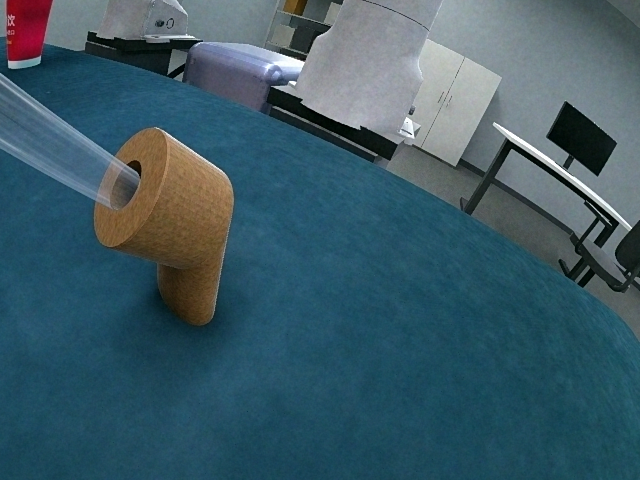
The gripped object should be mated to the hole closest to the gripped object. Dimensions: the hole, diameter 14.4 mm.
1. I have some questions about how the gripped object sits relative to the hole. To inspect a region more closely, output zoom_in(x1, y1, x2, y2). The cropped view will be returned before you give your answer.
zoom_in(20, 60, 270, 310)
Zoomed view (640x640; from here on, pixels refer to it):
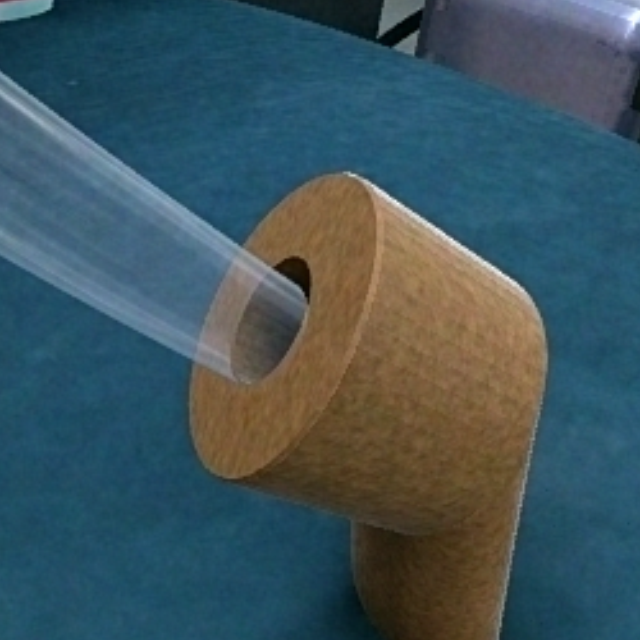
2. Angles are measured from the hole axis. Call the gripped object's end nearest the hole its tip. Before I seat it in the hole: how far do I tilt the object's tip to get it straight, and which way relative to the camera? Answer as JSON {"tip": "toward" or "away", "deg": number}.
{"tip": "toward", "deg": 10}
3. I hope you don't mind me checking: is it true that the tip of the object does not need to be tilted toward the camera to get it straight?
No
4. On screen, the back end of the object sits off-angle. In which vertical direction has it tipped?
Up
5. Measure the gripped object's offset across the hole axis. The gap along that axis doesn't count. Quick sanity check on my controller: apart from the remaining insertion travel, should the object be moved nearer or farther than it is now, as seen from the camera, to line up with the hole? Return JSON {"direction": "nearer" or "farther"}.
{"direction": "farther"}
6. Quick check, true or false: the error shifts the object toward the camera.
True
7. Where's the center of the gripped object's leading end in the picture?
(267, 334)
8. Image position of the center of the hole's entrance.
(270, 318)
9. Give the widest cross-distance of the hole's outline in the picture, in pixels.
137
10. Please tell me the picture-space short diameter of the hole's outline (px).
58
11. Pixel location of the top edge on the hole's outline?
(299, 256)
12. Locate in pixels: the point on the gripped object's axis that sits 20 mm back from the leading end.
(112, 239)
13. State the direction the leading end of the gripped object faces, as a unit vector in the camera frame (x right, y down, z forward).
[0.21, 0.27, 0.94]
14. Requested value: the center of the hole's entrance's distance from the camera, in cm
9.3 cm
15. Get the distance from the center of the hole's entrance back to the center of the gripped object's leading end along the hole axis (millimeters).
3.7
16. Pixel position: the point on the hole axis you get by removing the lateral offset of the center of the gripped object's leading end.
(243, 305)
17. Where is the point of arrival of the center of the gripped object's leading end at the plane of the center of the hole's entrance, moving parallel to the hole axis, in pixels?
(295, 347)
